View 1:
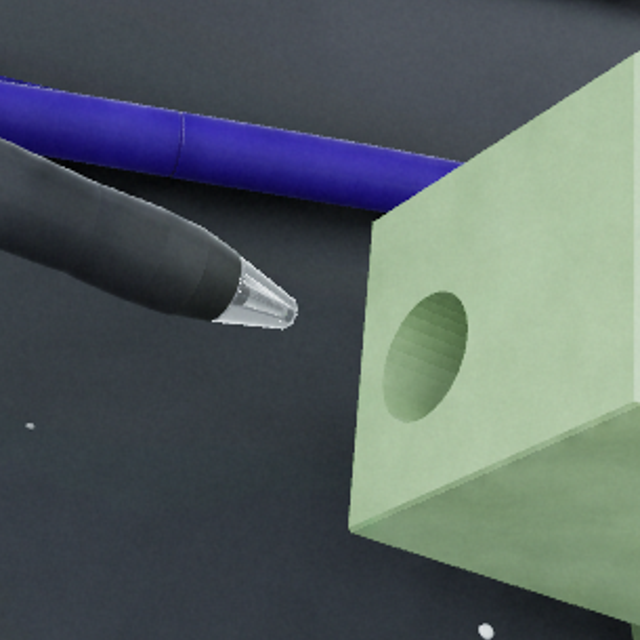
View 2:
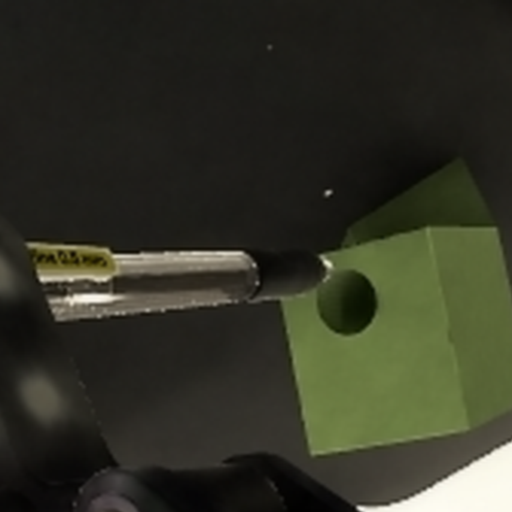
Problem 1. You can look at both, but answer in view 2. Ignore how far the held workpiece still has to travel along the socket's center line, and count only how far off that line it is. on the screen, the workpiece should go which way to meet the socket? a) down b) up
a

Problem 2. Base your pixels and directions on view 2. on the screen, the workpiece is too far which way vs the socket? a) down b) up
b

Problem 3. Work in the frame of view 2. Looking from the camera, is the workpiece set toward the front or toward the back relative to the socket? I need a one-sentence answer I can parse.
It is set toward the front.
